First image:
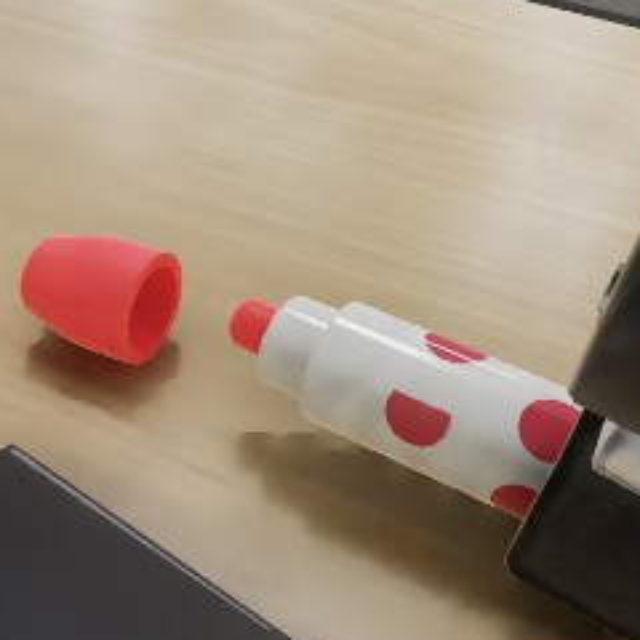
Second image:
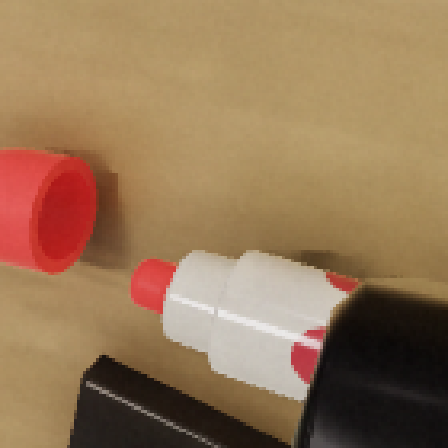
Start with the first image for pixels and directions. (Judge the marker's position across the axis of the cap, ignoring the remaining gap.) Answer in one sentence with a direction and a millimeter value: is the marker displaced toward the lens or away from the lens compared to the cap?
It is displaced 7 mm toward the lens.
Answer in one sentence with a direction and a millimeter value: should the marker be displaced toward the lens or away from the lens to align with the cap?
It should be displaced 7 mm away from the lens.
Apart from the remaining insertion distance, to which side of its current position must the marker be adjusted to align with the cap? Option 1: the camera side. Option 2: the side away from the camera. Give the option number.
2
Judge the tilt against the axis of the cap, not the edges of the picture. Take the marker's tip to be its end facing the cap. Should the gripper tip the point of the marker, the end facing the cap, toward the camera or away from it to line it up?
Toward the camera
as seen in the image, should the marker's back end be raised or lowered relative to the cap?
it should be raised.
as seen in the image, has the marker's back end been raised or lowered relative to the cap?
it's been lowered.
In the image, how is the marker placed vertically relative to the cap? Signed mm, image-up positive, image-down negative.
+2 mm
